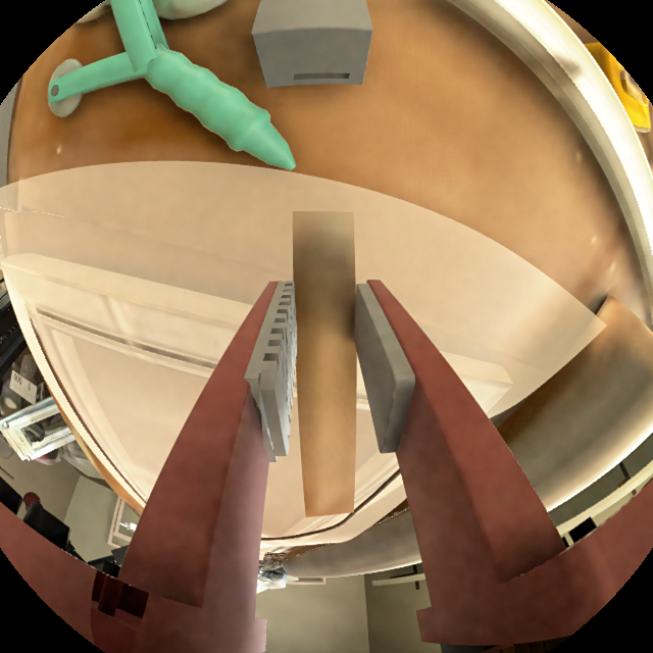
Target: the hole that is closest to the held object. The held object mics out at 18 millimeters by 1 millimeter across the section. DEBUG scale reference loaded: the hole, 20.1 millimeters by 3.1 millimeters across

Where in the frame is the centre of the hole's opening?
(321, 75)
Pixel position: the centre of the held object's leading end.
(323, 211)
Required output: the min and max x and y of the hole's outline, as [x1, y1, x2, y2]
[292, 73, 349, 79]
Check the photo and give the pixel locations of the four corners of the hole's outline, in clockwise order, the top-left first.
(292, 74), (349, 73), (349, 78), (293, 79)
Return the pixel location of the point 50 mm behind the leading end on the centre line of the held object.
(326, 380)
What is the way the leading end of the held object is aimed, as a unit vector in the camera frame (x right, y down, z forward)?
[-0.02, -1.00, -0.08]
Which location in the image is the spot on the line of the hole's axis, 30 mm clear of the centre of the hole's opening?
(322, 135)
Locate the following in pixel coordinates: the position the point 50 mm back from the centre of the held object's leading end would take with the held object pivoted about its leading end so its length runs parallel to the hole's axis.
(326, 380)
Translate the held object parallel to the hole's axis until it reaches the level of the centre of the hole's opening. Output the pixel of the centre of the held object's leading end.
(320, 81)
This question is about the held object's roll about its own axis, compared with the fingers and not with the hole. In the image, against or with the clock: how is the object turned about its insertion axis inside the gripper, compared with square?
with the clock
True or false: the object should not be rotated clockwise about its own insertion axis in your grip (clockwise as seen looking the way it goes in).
True
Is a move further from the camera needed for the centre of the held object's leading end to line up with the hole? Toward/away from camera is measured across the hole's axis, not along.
no
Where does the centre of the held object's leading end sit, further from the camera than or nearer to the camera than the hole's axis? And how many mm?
further, 3.4 mm
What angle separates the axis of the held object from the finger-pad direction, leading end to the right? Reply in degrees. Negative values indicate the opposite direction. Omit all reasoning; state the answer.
0
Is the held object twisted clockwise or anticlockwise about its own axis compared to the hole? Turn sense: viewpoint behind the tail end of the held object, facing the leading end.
clockwise
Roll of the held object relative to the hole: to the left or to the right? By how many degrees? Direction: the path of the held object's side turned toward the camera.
right, 7°
